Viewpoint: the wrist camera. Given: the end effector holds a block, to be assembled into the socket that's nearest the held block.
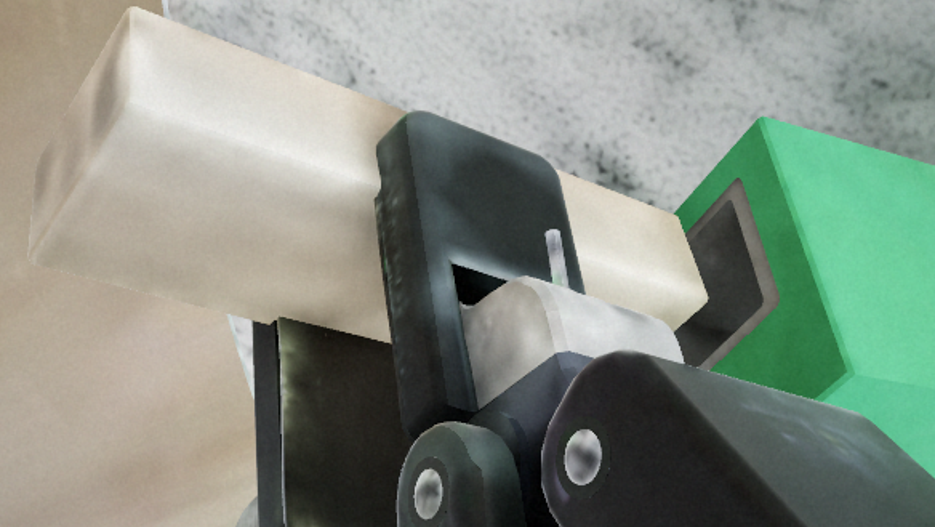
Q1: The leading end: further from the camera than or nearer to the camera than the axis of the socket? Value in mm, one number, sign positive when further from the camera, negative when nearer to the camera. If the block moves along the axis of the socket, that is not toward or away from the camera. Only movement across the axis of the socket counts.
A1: +0.6

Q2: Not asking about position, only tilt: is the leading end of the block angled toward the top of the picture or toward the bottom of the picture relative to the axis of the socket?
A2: Down

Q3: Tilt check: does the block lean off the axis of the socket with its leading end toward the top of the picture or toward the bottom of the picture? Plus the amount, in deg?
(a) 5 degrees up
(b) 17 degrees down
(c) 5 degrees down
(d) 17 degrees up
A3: c

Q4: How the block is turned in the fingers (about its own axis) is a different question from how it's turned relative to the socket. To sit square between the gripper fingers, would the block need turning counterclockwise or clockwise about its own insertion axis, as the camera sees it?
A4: Clockwise

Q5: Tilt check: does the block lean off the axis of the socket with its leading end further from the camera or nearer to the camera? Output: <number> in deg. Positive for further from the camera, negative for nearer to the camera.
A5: +8

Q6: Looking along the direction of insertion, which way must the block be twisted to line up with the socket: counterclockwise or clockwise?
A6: clockwise

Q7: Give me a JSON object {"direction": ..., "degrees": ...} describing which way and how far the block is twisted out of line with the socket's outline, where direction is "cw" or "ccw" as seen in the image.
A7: {"direction": "ccw", "degrees": 4}

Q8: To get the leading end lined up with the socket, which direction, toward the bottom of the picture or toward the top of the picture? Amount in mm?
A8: 2.0 mm up

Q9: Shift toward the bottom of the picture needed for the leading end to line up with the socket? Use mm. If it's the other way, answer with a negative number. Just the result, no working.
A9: -2.0
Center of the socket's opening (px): (688, 308)
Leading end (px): (634, 312)
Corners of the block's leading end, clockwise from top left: (565, 322), (679, 214), (712, 301), (589, 409)
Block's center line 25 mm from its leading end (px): (482, 264)
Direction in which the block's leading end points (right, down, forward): [0.79, 0.28, 0.54]

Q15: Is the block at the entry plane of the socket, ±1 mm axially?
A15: No
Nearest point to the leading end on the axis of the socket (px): (639, 298)
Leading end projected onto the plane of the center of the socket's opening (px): (683, 322)
